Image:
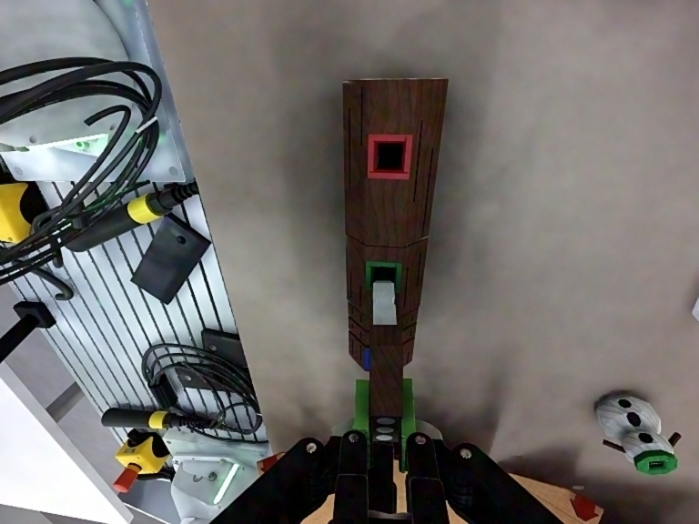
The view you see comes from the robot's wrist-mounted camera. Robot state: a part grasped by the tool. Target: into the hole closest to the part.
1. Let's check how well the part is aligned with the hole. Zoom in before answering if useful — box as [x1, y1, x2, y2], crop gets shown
[320, 250, 430, 360]
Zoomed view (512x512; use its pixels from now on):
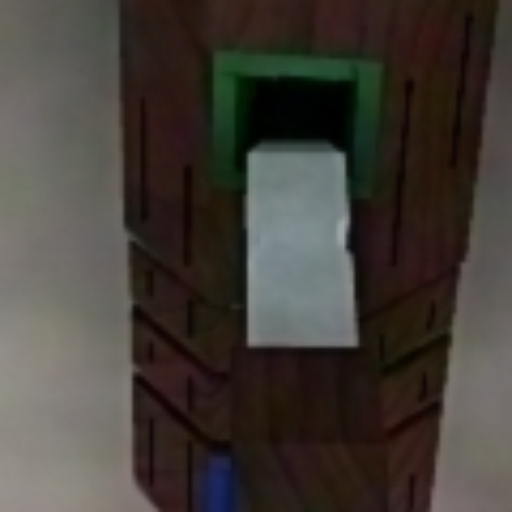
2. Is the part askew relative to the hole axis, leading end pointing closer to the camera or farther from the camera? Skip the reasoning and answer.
Closer
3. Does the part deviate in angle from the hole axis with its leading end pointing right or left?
Left
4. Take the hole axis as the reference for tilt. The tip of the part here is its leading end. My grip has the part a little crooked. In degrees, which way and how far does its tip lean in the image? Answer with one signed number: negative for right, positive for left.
6.2°
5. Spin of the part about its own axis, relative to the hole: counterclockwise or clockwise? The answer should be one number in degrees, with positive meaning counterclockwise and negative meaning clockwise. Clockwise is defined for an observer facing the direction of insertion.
0.6
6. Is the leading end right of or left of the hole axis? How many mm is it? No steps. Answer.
Right, 0.4 mm
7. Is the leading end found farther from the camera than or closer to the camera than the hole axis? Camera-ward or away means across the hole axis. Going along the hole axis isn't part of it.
Farther
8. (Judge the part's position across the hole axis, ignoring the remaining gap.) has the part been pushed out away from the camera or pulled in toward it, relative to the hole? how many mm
pushed out away from the camera, 4.5 mm
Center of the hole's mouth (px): (294, 126)
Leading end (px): (293, 162)
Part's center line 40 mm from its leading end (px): (304, 437)
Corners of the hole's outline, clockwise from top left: (240, 76), (353, 83), (346, 176), (237, 167)
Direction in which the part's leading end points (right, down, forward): [0.05, -0.71, 0.71]
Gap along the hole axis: 1.5 mm
